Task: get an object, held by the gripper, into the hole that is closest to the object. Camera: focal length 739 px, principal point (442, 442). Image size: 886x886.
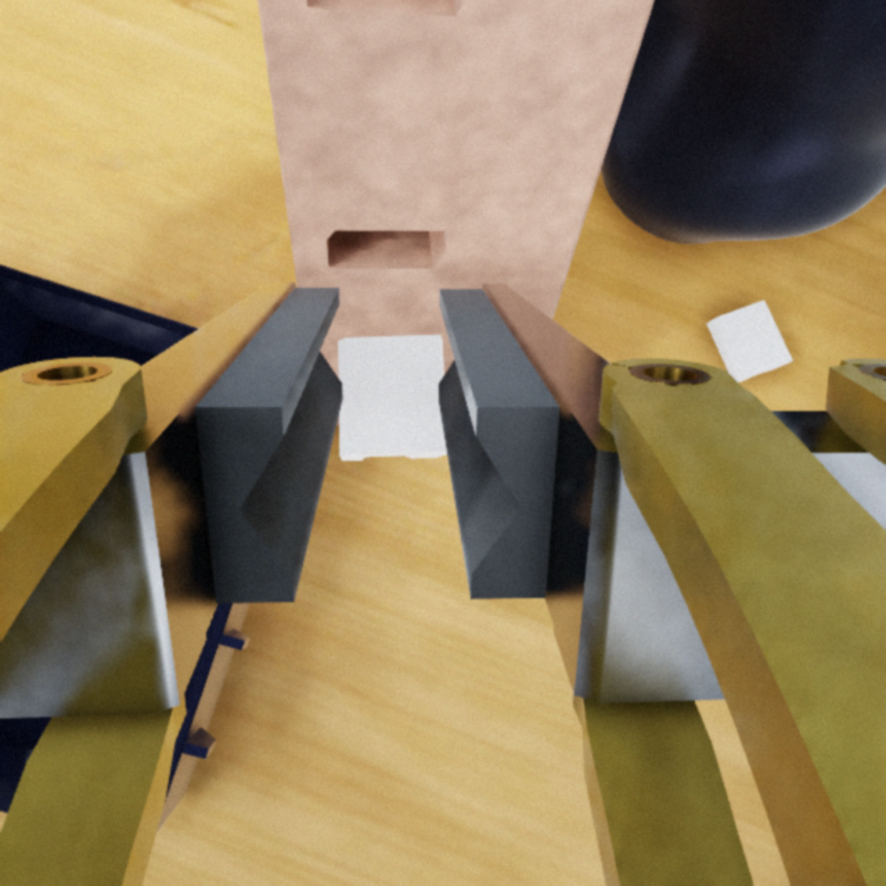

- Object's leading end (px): (390, 341)
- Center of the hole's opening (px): (387, 250)
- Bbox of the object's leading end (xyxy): [339, 334, 442, 348]
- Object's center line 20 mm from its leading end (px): (394, 445)
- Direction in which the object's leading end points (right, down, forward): [-0.04, -0.98, 0.21]
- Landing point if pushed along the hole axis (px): (386, 250)

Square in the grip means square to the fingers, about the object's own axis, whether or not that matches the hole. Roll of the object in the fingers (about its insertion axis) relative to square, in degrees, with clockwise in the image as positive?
-2°

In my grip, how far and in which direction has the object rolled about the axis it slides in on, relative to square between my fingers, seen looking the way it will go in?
2° counterclockwise

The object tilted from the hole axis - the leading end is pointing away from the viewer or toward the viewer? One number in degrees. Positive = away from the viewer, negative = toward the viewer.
-17

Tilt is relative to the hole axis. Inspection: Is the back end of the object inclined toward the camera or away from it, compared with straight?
The back end is inclined 17° away from the camera.

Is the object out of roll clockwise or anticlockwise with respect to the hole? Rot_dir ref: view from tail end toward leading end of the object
Anticlockwise

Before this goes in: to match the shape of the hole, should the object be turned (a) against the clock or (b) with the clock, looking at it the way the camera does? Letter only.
b
